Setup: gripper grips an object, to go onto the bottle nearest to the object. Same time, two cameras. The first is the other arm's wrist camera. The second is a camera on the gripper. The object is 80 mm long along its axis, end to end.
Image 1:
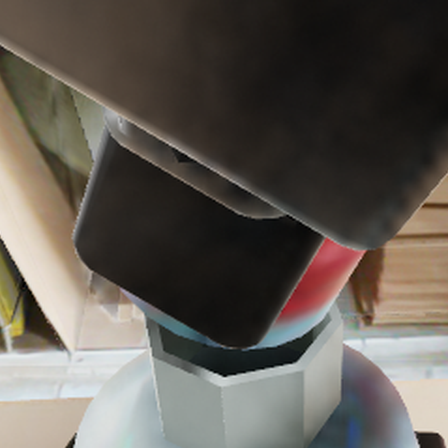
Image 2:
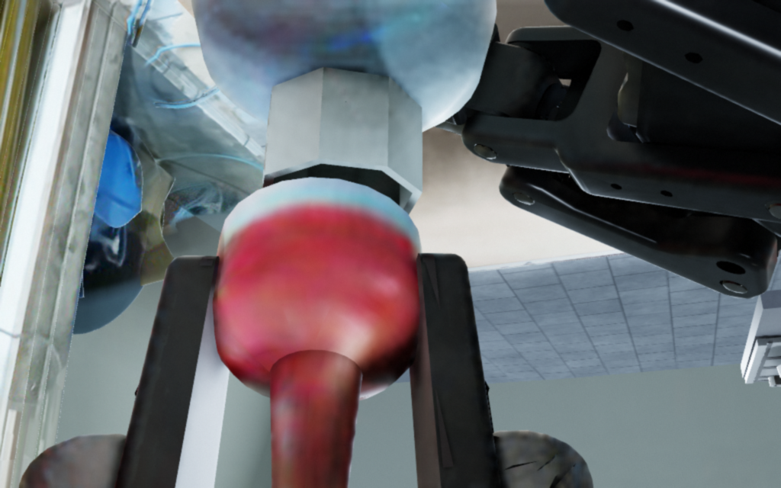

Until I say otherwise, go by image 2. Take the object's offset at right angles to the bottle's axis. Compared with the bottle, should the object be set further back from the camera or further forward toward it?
Further forward

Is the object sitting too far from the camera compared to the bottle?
Yes

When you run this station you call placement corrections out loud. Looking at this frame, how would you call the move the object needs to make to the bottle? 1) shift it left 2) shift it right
2

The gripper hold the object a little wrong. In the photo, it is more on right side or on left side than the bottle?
Left side

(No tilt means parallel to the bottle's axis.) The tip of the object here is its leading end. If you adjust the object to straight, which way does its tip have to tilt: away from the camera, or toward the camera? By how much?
Toward the camera, 22.8 degrees

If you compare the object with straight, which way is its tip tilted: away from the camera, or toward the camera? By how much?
Away from the camera, 22.8 degrees
